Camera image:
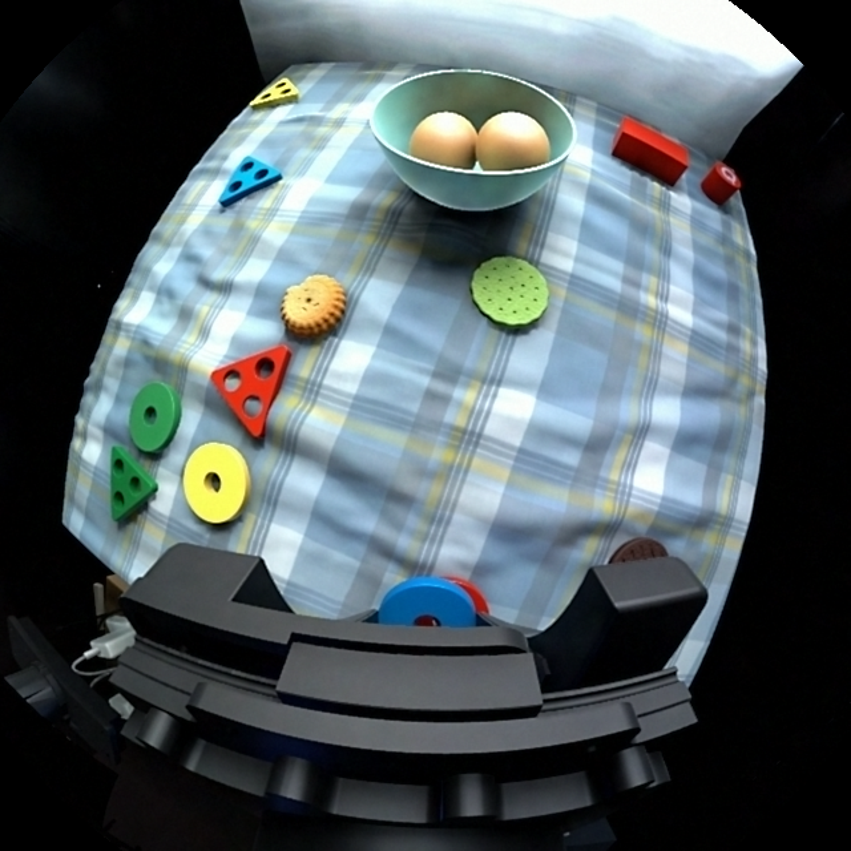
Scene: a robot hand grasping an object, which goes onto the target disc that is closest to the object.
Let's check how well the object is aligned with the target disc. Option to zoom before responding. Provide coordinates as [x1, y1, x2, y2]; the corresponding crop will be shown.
[290, 510, 490, 710]
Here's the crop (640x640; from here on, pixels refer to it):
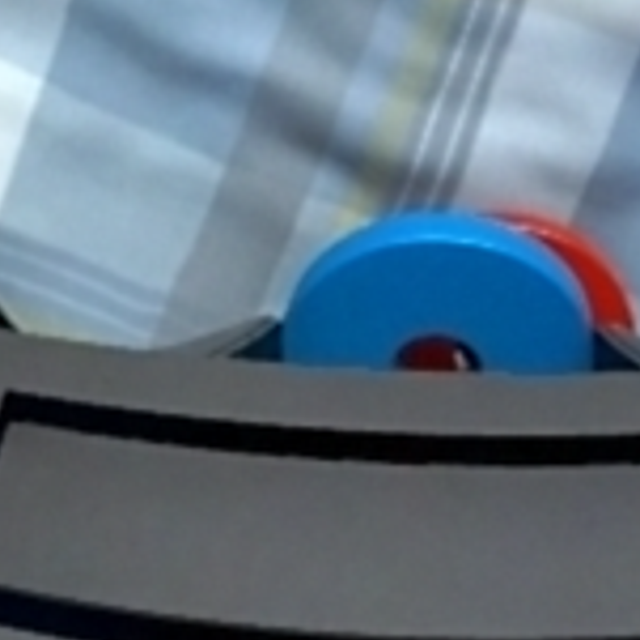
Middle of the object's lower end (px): (437, 341)
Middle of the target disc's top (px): (496, 354)
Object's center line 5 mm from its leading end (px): (436, 360)
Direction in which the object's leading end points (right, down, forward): [0.03, -0.06, 1.00]
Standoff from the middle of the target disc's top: 12 mm
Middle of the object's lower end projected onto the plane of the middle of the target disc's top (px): (440, 310)
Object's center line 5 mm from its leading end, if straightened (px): (436, 354)
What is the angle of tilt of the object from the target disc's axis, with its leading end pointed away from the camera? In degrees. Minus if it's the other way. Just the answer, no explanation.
-11
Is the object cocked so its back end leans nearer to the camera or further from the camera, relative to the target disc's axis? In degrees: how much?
11° further
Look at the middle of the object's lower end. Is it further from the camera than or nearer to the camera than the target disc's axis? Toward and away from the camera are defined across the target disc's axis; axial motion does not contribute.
Nearer
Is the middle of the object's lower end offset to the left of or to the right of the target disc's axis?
Left
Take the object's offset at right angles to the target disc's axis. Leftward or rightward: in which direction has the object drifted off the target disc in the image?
Leftward
